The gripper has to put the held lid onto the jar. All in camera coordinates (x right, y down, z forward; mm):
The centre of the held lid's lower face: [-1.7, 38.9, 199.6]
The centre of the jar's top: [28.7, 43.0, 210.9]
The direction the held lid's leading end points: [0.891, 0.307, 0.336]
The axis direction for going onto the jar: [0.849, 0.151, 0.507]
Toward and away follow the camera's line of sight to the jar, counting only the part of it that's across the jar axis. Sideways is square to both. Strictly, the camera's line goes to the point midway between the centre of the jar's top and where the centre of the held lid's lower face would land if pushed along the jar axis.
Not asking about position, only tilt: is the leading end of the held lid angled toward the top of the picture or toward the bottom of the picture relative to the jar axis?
down
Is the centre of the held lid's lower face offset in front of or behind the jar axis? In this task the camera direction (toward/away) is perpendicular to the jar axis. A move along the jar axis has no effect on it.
behind
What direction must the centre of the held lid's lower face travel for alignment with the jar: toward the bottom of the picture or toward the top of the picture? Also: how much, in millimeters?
0 mm
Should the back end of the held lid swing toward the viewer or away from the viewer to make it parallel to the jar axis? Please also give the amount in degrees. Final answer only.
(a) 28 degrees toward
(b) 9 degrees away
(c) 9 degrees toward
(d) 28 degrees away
c
